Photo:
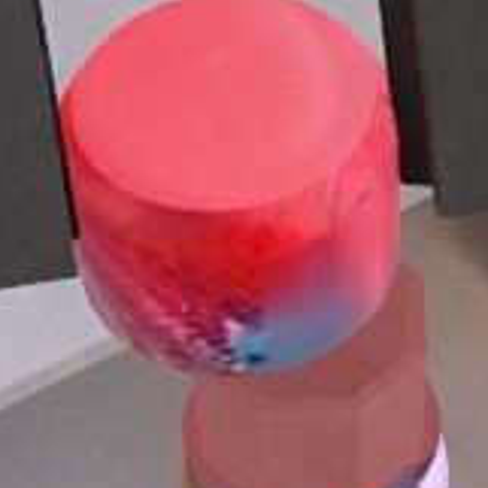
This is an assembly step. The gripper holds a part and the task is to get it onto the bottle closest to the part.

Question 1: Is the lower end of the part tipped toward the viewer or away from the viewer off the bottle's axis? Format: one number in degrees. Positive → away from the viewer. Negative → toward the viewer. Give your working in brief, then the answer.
If it were straight, the part would be seen about 40° from end-on
It's seen about 41° from end-on
Its top leans 41 - 40 = 1° away from the viewer, so its lower end points toward the viewer
Answer: -1

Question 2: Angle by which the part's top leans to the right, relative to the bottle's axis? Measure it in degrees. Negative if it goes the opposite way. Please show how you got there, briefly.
Lower end at [239, 250]
20 mm back along its center line: [222, 90]
If it were straight, that would be at [226, 90]
The difference has a component of 4.4 px to the left
At about 12.31 px/mm, that's 4.4 / 12.31 = 0.4 mm
Its top leans asin(0.4 / 20) = 1° that way, so its lower end points to the right
Answer: -1
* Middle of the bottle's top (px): [307, 315]
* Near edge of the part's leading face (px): [244, 379]
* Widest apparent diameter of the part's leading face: 320 px
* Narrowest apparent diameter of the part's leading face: 243 px
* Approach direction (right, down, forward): [0.08, 0.54, 0.84]
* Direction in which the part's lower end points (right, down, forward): [0.09, 0.54, 0.83]
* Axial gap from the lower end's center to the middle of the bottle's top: 8.8 mm
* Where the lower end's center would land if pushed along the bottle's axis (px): [243, 310]
